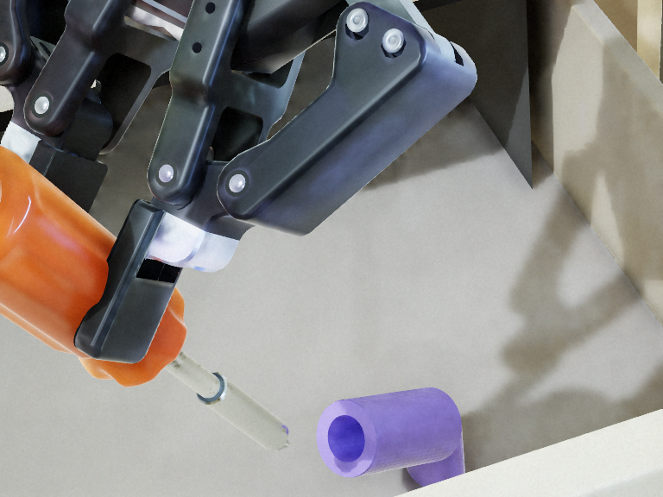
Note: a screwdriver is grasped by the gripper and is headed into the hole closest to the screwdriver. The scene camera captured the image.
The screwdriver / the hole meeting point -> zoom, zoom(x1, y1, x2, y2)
zoom(180, 287, 390, 497)
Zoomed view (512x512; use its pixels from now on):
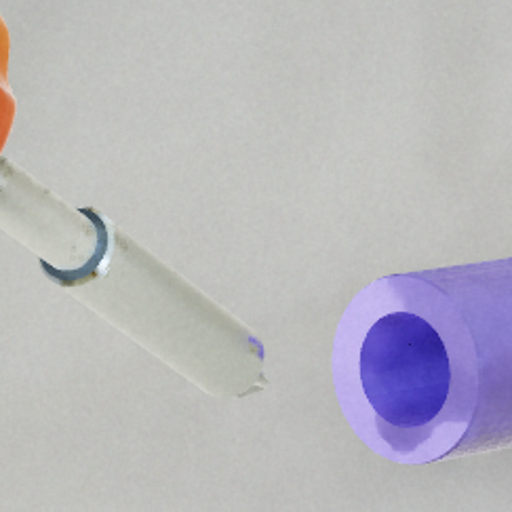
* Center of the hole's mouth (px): [404, 369]
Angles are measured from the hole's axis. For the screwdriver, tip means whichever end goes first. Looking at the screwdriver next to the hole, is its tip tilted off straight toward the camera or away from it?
Its tip is tilted off away from the camera.
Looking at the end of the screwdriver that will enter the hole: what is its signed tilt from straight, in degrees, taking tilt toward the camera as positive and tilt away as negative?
-21.5°
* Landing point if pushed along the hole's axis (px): [412, 361]
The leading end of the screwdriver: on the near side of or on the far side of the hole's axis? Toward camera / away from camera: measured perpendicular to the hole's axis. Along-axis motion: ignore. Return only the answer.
Near side
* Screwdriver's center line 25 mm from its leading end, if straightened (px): [125, 409]
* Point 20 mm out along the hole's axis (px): [303, 387]
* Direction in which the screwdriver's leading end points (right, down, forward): [0.35, 0.36, 0.87]
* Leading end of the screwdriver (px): [263, 386]
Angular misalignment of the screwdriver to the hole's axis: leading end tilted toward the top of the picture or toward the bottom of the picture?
Down
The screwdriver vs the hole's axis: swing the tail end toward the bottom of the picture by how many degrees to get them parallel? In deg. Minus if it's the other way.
19.1
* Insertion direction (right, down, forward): [0.63, -0.03, 0.77]
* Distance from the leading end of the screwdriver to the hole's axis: 1.8 mm
